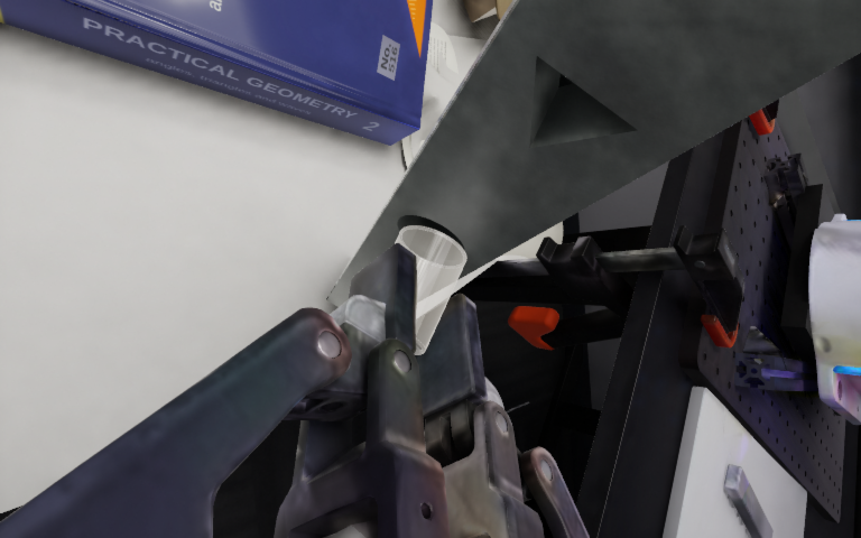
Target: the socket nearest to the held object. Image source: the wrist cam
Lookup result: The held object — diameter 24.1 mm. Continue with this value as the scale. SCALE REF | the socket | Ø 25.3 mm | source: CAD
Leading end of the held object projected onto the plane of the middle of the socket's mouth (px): x=436, y=240
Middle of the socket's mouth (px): x=430, y=238
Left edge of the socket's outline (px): x=397, y=221
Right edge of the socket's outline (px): x=463, y=256
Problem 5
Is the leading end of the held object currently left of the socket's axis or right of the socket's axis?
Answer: Right
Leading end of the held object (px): x=432, y=247
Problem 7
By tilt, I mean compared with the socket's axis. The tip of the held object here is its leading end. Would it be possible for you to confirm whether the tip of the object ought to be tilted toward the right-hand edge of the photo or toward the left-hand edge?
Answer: It ought to be tilted toward the right-hand edge.
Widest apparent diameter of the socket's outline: 75 px
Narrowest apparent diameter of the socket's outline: 32 px
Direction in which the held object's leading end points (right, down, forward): [0.37, -0.84, 0.40]
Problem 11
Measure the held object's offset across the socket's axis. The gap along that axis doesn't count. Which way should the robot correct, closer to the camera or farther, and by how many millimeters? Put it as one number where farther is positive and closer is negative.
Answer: +1.4 mm
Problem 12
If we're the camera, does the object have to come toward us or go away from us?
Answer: away from us
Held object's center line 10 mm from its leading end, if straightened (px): x=419, y=271
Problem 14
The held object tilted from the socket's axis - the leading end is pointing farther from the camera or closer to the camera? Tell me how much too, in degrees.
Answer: Farther, 2°
